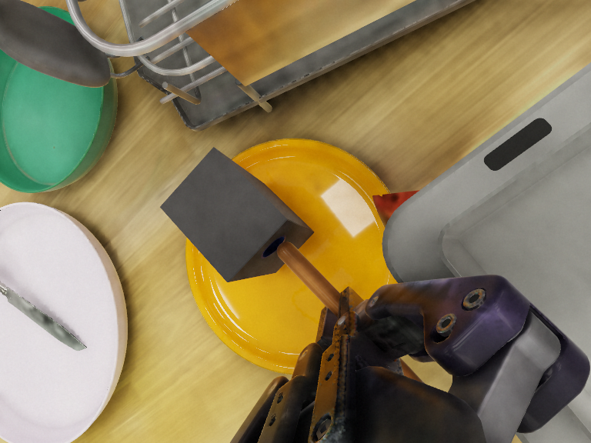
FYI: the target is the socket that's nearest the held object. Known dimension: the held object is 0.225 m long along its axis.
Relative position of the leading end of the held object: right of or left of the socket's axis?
right

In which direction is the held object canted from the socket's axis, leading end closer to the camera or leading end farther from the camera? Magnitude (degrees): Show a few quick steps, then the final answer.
If it were straight, the held object would be seen about 78° from end-on
It's seen about 85° from end-on
Its rear end leans 85 - 78 = 7° farther from the camera, so its leading end points closer to the camera
So: closer, 7 deg

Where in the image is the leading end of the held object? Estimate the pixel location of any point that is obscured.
[279, 244]

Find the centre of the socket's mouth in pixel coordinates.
[273, 247]

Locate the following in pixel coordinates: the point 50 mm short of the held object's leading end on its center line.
[344, 311]

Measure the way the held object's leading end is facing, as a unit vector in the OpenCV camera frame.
[-0.70, -0.71, 0.10]

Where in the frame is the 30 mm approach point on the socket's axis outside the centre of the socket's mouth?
[311, 285]

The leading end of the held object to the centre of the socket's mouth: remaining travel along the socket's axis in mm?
2.4 mm

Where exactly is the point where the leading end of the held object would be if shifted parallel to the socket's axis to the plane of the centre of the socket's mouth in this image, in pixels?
[276, 241]

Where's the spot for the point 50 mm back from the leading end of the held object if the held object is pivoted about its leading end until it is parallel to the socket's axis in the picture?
[347, 312]
